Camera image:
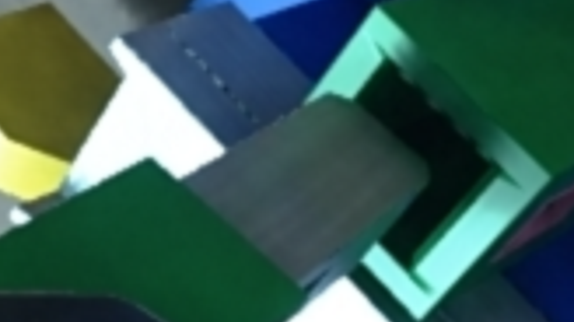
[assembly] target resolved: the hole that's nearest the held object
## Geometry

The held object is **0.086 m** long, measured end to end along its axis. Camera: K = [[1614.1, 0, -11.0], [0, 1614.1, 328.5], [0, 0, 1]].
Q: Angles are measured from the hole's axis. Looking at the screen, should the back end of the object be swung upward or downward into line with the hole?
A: upward

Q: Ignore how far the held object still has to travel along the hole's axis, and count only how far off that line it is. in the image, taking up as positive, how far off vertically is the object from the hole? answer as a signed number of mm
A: +1.7 mm

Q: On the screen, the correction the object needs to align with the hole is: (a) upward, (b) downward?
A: (b) downward

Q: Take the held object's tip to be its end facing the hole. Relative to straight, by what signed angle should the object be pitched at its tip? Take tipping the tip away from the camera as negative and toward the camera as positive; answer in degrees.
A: +10°

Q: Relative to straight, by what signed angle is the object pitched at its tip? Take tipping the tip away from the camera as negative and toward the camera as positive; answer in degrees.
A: -10°

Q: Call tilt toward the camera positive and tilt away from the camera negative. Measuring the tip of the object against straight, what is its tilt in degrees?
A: -10°

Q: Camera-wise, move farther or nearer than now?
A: Nearer

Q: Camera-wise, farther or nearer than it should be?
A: Farther

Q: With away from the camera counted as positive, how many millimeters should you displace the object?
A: -3.0 mm
